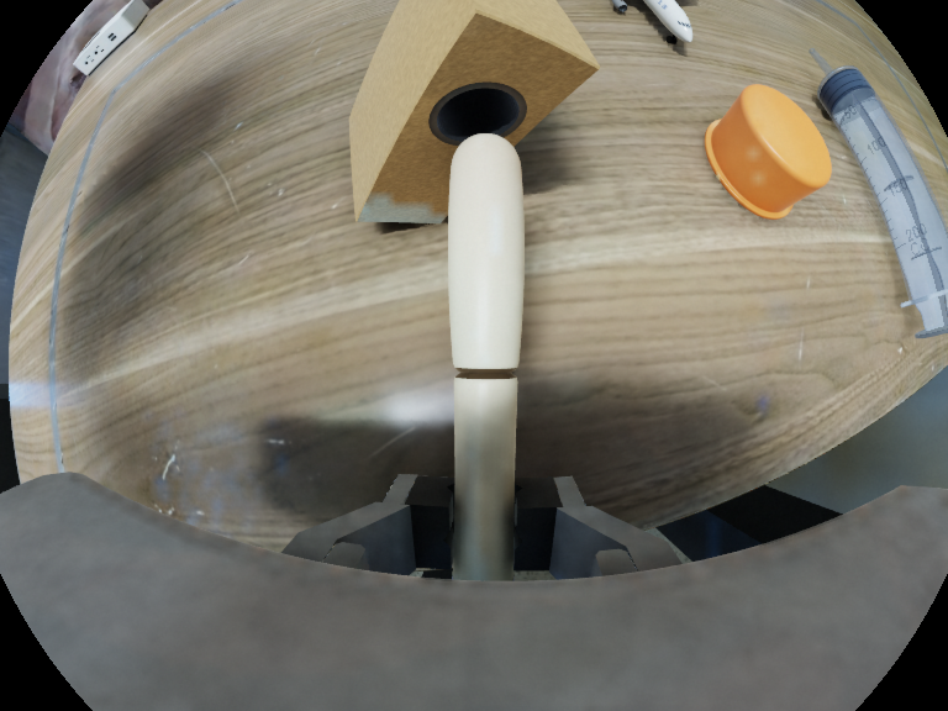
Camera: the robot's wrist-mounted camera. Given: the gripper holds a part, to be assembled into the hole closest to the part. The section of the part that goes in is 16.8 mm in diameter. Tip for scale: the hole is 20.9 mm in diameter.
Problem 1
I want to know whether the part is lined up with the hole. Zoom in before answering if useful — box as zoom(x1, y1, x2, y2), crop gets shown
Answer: zoom(320, 40, 740, 460)
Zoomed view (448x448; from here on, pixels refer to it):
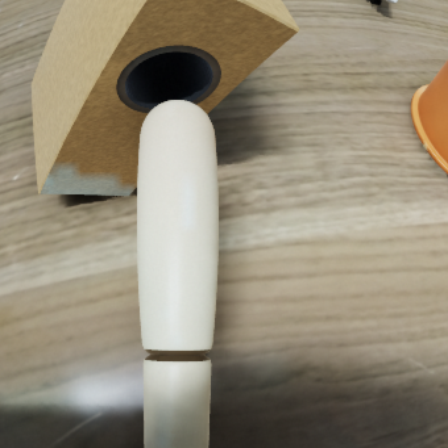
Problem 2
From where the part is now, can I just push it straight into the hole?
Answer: No. Swing the part's rear end 12° to the right and 3° nearer to the camera, pivoting on its leading end. Then slide it straight in.
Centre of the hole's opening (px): [169, 82]
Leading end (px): [177, 106]
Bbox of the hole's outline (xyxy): [125, 51, 212, 109]
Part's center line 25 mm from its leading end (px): [177, 205]
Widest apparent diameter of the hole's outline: 89 px
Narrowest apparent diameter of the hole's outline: 55 px
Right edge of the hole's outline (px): [212, 72]
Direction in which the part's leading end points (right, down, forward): [0.01, -1.00, -0.01]
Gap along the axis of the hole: 7.6 mm
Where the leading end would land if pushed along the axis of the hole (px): [170, 83]
